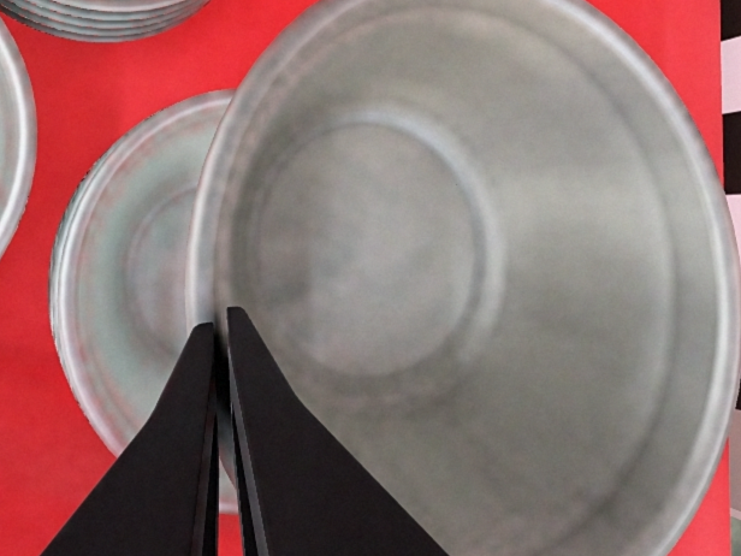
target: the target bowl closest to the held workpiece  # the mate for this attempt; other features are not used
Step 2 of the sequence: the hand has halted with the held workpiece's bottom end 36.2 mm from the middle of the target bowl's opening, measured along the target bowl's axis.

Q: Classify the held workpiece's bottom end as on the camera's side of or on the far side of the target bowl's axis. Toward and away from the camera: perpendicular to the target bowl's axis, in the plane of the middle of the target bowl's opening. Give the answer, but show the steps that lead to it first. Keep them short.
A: Leading end at x=369, y=246, target bowl at x=266, y=283
Gap along the axis ≈ 36.2 mm
Pushed straight in, it lands at x=314, y=244
Its miss has a component of 44.8 px away from the camera
Scale that way ≈ 2.45 px/mm
Offset = 44.8 / 2.45 = 18.3 mm
Answer: far side
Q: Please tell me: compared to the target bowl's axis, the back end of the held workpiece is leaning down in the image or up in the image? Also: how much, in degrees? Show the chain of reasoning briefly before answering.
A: Leading end at x=369, y=246
50 mm back along its center line: x=489, y=268
If it were straight, that would be at x=493, y=251
The difference has a component of 17.8 px down in the image
At about 4.43 px/mm, that's 17.8 / 4.43 = 4.0 mm
Its back end leans asin(4.0 / 50) = 5° that way, so its leading end points up in the image
Answer: 5 degrees down
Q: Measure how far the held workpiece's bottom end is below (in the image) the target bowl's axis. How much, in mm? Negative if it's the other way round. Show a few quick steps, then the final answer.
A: Leading end at x=369, y=246, target bowl at x=266, y=283
Gap along the axis ≈ 36.2 mm
Pushed straight in, it lands at x=314, y=244
Its miss has a component of 44.3 px up in the image
Scale that way ≈ 2.77 px/mm
Offset = 44.3 / 2.77 = 16.0 mm
Answer: -16.0
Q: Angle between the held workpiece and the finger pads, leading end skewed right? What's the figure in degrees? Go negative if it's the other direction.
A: -17
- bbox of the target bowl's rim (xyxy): [77, 102, 423, 493]
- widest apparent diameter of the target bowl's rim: 393 px
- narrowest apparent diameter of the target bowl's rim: 346 px
